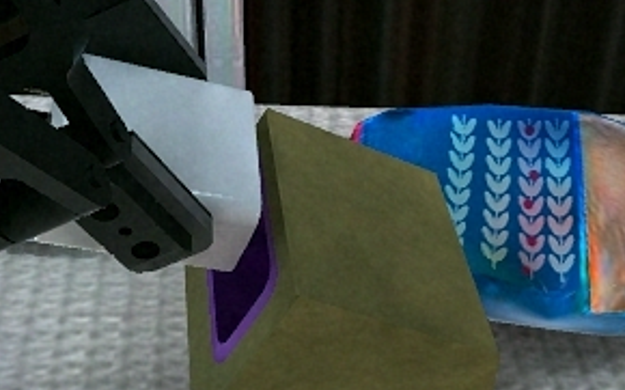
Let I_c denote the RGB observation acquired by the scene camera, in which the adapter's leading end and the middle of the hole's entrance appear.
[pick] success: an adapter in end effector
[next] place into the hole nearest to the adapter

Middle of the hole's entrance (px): (237, 247)
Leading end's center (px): (241, 178)
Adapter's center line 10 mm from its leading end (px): (205, 171)
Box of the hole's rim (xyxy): [207, 150, 272, 353]
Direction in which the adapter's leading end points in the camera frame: [0.89, 0.21, 0.40]
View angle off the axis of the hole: 68 degrees
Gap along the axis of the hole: 5.5 mm
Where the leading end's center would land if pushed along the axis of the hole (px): (259, 185)
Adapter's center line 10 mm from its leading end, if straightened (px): (207, 166)
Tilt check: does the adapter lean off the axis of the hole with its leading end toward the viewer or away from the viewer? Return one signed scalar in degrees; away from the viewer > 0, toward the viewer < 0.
-5
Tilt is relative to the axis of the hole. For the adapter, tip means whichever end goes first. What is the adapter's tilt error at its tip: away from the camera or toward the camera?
The tip is off by 5° toward the camera.
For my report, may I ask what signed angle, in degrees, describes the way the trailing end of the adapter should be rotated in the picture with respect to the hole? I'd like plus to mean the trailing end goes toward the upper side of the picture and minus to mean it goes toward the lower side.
+8°
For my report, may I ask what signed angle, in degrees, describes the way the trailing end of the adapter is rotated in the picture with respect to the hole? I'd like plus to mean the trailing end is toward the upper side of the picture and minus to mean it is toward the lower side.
-8°
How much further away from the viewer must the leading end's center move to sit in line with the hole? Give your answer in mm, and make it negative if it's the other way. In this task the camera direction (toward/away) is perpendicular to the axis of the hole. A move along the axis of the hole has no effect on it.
+0.4
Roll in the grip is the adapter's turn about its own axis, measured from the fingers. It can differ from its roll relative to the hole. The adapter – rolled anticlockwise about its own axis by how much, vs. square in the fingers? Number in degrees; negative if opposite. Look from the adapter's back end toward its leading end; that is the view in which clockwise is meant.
0
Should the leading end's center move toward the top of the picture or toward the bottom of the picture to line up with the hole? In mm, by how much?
17.5 mm down
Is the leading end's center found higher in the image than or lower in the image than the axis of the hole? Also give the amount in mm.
17.5 mm higher
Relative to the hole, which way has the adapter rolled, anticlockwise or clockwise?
Clockwise
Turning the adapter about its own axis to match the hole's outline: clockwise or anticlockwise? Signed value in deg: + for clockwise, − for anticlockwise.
-7
